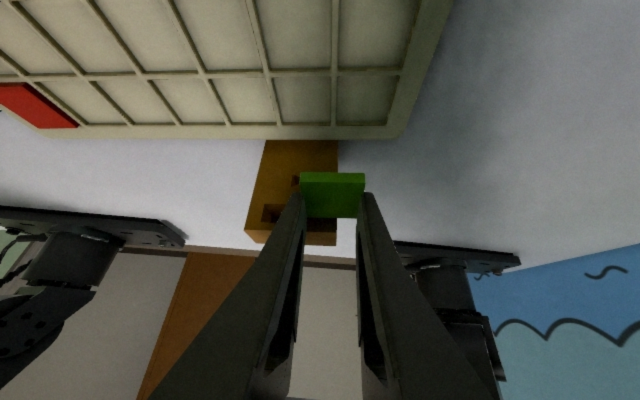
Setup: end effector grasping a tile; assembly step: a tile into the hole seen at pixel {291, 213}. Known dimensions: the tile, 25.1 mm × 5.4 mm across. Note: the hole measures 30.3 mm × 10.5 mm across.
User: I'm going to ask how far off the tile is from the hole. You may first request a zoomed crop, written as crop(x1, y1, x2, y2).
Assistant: crop(180, 100, 430, 350)
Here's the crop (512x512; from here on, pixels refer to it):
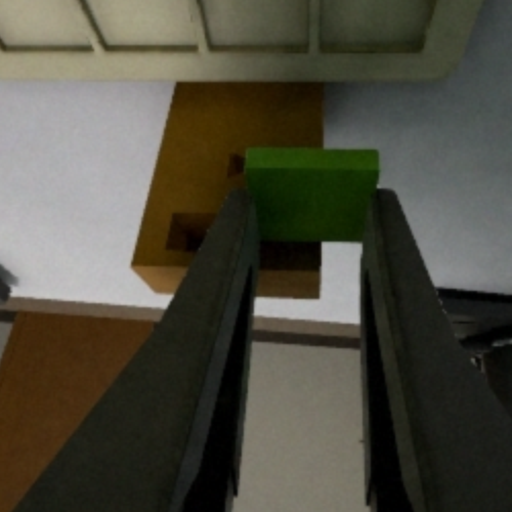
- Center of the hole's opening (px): (229, 232)
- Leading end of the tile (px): (310, 232)
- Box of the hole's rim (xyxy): [164, 212, 292, 254]
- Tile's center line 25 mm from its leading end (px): (312, 158)
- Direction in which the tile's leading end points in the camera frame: [0.03, 0.60, 0.80]
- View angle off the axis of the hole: 28°
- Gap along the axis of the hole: 4.0 mm
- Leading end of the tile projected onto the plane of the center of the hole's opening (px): (310, 239)
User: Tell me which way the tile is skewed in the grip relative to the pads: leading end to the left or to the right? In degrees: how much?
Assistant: 0°
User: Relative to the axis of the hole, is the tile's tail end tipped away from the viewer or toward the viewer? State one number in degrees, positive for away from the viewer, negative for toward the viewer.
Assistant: 7
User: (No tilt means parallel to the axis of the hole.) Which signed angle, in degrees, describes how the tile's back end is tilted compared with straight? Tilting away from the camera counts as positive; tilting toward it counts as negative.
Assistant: +7°
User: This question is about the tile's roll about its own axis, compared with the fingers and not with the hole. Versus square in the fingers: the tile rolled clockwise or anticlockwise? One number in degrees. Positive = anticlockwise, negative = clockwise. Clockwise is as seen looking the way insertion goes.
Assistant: 1
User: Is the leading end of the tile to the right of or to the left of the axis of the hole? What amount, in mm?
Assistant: Right, 18.9 mm
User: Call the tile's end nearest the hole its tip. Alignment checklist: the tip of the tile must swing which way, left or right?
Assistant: right
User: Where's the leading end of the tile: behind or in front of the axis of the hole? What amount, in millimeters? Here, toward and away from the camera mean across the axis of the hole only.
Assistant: In front, 6.3 mm
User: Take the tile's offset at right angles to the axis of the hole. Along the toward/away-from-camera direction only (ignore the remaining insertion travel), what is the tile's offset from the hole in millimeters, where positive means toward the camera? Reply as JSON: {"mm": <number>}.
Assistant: {"mm": 6.3}
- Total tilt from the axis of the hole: 7°
